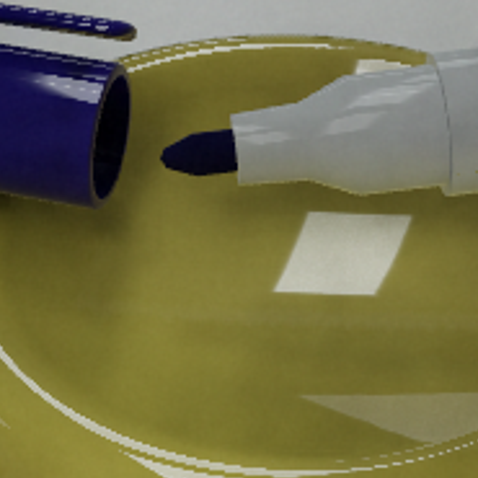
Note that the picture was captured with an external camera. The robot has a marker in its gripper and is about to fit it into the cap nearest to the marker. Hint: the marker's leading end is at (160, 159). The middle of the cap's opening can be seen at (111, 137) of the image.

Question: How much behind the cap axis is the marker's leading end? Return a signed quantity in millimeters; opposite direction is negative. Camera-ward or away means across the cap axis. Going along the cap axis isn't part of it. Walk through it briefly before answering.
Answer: Leading end at (160, 159), cap at (111, 137)
Gap along the axis ≈ 7.2 mm
Pushed straight in, it lands at (89, 147)
Its miss has a component of 20.0 px toward the viewer
Scale that way ≈ 2.39 px/mm
Offset = 20.0 / 2.39 = 8.4 mm
So: -8.4
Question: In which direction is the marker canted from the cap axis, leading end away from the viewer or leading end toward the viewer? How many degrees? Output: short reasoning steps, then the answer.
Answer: If it were straight, the marker would be seen about 78° from end-on
It's seen about 90° from end-on
Its back end leans 90 - 78 = 12° away from the viewer, so its leading end points toward the viewer
So: toward, 12°
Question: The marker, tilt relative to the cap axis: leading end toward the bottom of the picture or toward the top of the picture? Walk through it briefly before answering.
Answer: Leading end at (160, 159)
30 mm back along its center line: (451, 123)
If it were straight, that would be at (453, 209)
The difference has a component of 86.3 px toward the top of the picture
At about 9.8 px/mm, that's 86.3 / 9.8 = 8.8 mm
Its back end leans asin(8.8 / 30) = 17° that way, so its leading end points toward the bottom of the picture
So: down
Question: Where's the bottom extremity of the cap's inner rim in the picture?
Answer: (100, 199)
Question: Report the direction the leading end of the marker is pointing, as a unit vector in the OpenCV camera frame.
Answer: [-0.97, 0.13, -0.19]
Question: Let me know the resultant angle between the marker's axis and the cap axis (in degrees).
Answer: 21°
